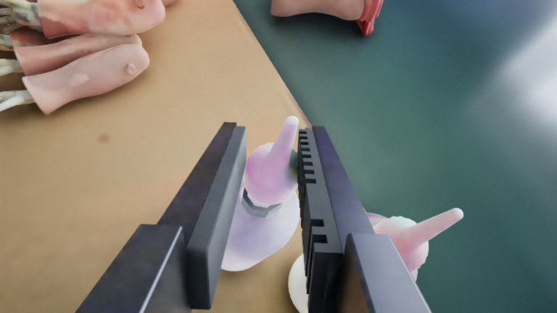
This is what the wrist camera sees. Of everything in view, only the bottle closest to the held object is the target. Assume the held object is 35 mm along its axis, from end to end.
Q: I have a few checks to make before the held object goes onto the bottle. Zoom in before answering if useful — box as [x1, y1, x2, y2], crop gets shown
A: [200, 110, 340, 250]
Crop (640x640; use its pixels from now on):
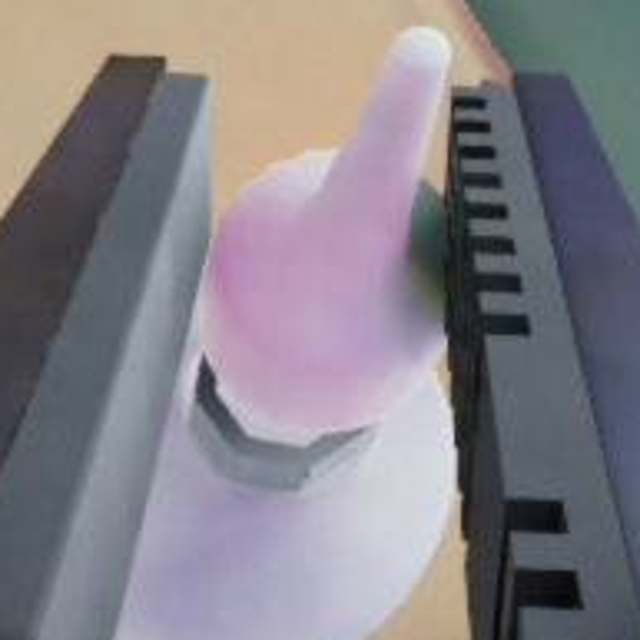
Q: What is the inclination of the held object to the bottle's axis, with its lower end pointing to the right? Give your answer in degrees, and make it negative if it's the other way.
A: 0
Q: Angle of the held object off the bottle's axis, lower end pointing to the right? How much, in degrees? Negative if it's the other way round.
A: 0
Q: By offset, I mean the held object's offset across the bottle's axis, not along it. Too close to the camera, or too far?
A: Too far.
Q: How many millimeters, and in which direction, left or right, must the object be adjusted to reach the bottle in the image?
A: 1 mm, left
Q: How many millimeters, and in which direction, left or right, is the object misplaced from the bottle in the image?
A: 1 mm, right
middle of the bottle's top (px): (286, 376)
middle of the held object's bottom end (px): (317, 320)
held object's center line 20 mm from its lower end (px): (364, 185)
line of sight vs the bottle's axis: 20 degrees
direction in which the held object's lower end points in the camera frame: [-0.16, 0.44, 0.88]
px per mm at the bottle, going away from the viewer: 14.0
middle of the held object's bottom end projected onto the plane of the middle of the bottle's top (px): (315, 328)
